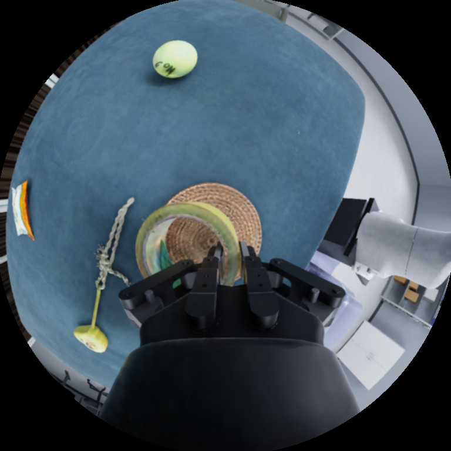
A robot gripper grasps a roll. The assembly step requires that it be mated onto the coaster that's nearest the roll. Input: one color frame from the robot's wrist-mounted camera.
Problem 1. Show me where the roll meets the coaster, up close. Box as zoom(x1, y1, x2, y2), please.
zoom(90, 110, 300, 320)
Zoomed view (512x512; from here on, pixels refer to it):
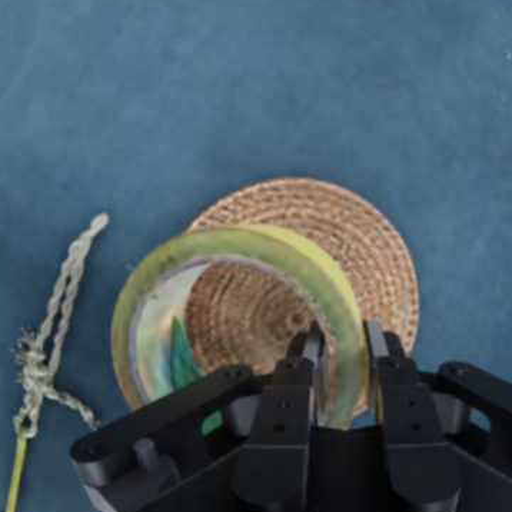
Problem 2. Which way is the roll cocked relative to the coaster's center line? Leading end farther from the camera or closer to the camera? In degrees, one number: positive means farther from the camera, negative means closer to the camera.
2
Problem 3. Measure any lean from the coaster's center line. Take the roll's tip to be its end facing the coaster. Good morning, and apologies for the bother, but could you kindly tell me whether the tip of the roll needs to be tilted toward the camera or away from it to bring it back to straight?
Toward
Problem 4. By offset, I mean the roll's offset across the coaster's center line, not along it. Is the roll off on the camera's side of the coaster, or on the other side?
the camera's side
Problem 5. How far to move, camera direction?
6 mm away from the camera.
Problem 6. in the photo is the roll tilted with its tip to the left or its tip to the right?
right
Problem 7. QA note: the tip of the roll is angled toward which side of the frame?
Right
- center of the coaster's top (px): (291, 317)
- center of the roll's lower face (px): (256, 329)
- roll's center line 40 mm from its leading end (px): (233, 358)
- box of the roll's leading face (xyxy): [162, 224, 360, 420]
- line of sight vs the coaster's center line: 16°
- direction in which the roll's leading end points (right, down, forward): [0.04, -0.17, 0.99]
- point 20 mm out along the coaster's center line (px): (294, 328)
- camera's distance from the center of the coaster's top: 21.8 cm
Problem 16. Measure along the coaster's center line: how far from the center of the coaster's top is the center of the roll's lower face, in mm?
Can't tell exactly from this far: probably 16 to 39 mm. A closer look would settle it.
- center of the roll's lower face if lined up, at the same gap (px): (296, 333)
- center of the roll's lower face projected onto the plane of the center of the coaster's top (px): (255, 313)
